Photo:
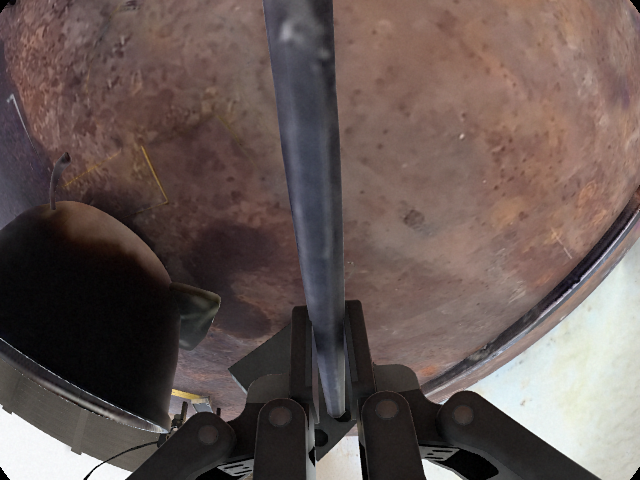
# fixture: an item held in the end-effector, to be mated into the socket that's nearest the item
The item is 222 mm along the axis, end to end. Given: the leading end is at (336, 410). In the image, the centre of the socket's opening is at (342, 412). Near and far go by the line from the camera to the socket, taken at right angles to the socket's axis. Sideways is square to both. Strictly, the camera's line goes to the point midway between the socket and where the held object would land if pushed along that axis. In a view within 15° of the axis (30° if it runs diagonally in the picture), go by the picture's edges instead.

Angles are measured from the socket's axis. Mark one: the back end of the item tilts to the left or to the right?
left
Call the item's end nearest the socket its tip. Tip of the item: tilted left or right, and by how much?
Right by 7°
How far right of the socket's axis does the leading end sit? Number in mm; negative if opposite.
-5
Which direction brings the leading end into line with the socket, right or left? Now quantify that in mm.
5 mm right
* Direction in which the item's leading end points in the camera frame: [0.07, 0.78, 0.62]
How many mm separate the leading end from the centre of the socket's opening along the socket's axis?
Unclear from this far: about 0 to 7 mm. A closer look would settle it.
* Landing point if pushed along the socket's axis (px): (335, 411)
